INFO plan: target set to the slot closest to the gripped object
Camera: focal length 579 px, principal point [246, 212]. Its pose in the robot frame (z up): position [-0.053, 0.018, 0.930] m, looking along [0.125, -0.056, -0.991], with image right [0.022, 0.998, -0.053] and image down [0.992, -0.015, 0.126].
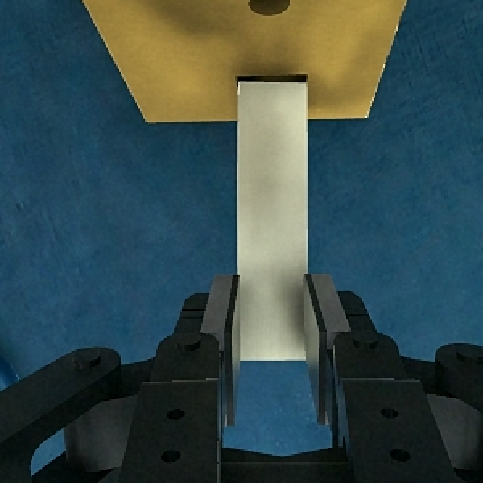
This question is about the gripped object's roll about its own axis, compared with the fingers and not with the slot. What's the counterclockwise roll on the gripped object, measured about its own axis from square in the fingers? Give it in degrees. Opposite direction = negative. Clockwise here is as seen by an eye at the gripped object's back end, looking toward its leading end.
-5

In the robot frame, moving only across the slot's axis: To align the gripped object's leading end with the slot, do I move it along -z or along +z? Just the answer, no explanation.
-z

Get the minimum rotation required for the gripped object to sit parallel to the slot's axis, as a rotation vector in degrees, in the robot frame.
[0, -11, 1]

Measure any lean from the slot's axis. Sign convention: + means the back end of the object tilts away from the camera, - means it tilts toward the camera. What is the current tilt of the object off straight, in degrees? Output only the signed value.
+11

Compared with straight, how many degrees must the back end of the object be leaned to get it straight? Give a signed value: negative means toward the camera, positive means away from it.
-11°

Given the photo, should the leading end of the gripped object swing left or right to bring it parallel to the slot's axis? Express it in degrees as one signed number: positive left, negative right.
1

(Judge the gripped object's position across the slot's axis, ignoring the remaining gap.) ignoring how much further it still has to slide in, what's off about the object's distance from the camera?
it's too close

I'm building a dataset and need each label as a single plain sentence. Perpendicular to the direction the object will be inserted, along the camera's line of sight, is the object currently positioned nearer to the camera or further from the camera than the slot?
It is positioned nearer to the camera.

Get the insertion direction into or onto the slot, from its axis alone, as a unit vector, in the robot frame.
[-0.92, 0.00, -0.39]

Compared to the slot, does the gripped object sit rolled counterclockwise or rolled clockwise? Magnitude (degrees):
7 deg clockwise

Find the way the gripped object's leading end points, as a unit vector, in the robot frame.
[-0.98, 0.01, -0.20]

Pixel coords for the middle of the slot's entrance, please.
[271, 83]

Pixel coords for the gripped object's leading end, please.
[271, 86]

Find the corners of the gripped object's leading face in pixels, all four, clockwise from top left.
[239, 81], [306, 82], [302, 90], [237, 89]

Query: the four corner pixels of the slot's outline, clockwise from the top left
[235, 76], [307, 74], [305, 90], [237, 91]

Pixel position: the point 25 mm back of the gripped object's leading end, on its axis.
[271, 174]

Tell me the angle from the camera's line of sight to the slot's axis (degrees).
62

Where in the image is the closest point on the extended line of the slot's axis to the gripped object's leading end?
[271, 92]

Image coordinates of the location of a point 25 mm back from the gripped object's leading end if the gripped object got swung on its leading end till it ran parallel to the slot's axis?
[272, 169]

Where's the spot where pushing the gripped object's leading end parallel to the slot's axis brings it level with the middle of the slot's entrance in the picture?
[271, 76]

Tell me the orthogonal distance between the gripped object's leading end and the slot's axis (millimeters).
4.0
